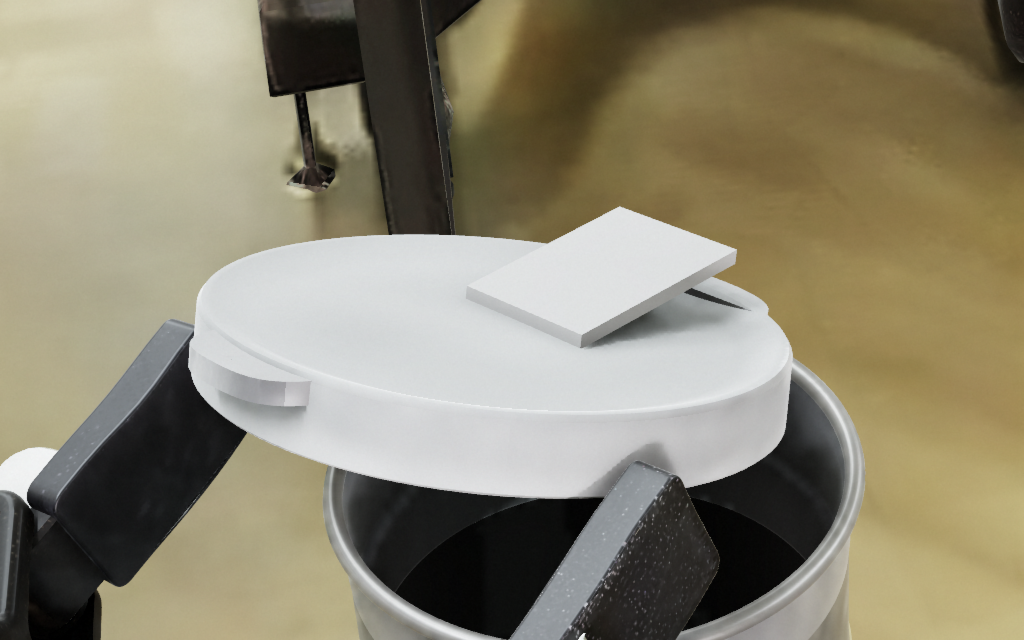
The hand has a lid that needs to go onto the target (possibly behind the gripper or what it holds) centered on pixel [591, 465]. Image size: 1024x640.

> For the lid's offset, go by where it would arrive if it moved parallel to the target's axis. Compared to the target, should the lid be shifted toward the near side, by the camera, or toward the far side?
Toward the far side, 5.2 mm.
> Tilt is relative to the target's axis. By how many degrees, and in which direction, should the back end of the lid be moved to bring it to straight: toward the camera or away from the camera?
19.1°, toward the camera
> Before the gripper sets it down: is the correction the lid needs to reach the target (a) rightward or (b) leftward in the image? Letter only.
a
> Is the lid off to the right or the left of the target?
It's off to the left.
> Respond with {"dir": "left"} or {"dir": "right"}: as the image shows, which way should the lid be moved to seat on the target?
{"dir": "right"}
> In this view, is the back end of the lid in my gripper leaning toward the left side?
No
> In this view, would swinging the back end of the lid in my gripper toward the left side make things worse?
No
